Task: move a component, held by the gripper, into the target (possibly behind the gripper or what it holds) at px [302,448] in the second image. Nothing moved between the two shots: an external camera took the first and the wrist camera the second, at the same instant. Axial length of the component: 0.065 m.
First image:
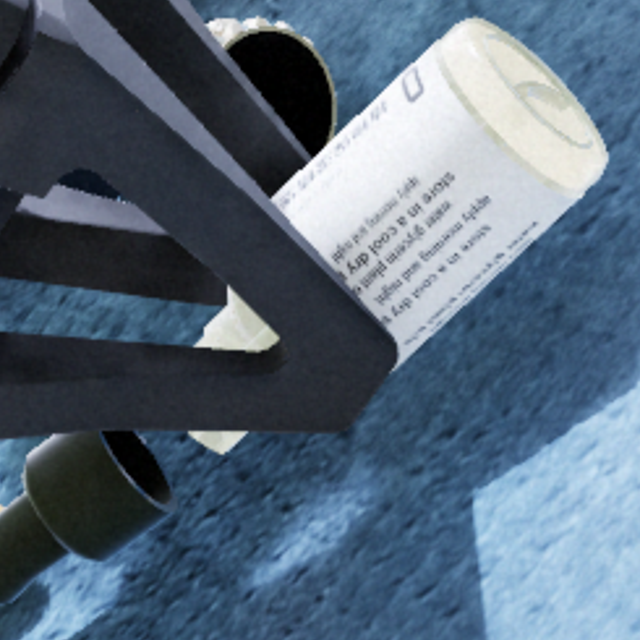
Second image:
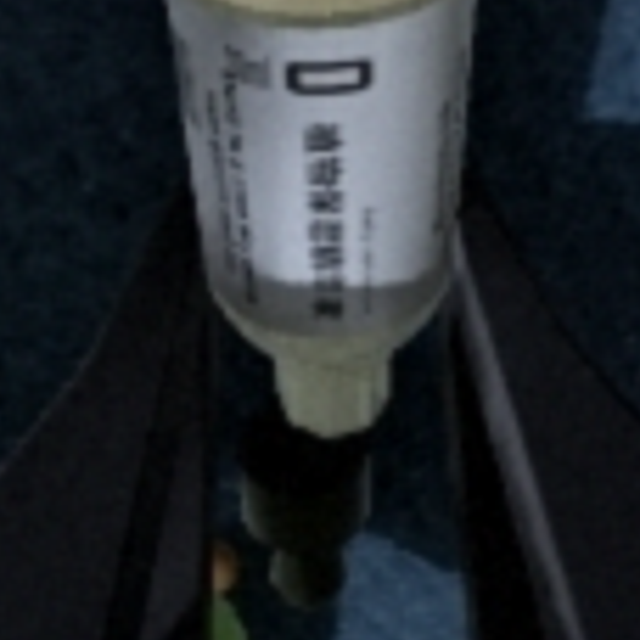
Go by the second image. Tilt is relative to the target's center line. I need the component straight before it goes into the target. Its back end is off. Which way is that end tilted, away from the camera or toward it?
Toward the camera.
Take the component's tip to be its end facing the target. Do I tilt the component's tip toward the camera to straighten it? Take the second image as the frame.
Yes.
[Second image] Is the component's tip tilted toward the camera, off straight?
No.
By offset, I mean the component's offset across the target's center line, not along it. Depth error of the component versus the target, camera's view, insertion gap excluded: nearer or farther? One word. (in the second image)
nearer
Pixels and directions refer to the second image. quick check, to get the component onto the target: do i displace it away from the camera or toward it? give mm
away from the camera, 2.5 mm
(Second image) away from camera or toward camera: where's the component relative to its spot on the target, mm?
toward camera, 2.5 mm
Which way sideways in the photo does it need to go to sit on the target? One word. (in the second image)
left
